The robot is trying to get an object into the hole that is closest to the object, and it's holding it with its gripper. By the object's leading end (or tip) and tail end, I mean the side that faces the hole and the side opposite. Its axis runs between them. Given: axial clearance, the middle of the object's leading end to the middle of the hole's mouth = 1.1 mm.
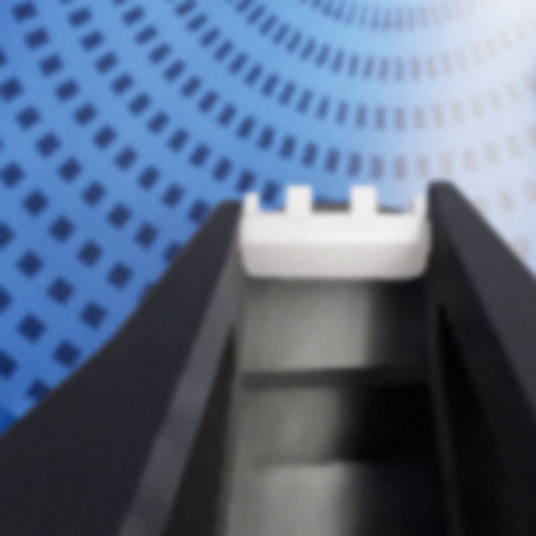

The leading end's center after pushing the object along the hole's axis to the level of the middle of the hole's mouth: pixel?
(334, 259)
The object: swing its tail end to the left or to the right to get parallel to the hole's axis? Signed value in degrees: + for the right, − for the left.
+1
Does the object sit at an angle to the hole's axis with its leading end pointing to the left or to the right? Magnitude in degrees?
1 deg right
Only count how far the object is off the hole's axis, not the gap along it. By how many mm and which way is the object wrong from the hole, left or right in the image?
1.4 mm left
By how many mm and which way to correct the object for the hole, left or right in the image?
1.4 mm right
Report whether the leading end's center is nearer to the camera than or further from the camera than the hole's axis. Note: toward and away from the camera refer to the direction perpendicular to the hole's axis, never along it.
Further
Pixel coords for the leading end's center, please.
(334, 256)
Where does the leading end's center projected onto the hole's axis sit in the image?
(335, 412)
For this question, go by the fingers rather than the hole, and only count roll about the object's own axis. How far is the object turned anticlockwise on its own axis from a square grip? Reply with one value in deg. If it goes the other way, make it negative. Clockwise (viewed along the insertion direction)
-1
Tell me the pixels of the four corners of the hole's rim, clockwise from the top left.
(222, 373), (443, 362), (453, 457), (218, 470)
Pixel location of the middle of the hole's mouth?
(335, 414)
